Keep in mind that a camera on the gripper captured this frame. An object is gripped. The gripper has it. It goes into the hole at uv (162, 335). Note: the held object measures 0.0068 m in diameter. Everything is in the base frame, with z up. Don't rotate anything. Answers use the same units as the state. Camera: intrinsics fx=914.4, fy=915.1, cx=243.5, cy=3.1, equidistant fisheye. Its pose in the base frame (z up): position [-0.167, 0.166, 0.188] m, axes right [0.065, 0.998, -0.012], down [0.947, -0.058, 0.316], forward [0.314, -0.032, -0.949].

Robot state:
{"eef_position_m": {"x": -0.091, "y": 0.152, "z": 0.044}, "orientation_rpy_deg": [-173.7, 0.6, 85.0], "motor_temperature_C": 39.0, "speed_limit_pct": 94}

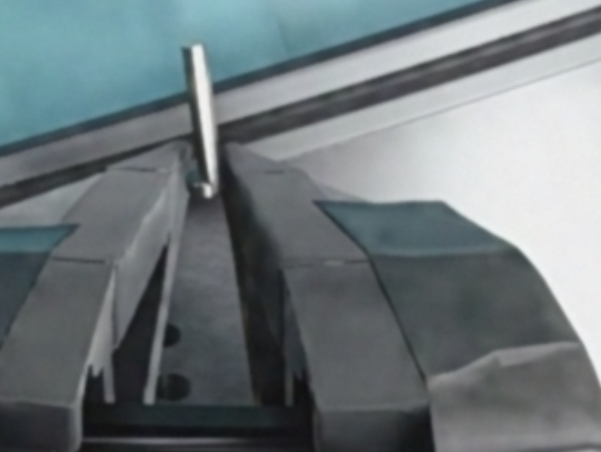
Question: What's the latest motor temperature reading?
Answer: 39.0 C

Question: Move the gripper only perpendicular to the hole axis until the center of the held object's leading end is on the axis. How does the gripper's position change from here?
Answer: {"x": -0.001, "y": -0.007, "z": 0.004}

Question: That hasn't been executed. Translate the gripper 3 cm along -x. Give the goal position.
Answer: {"x": -0.121, "y": 0.152, "z": 0.044}
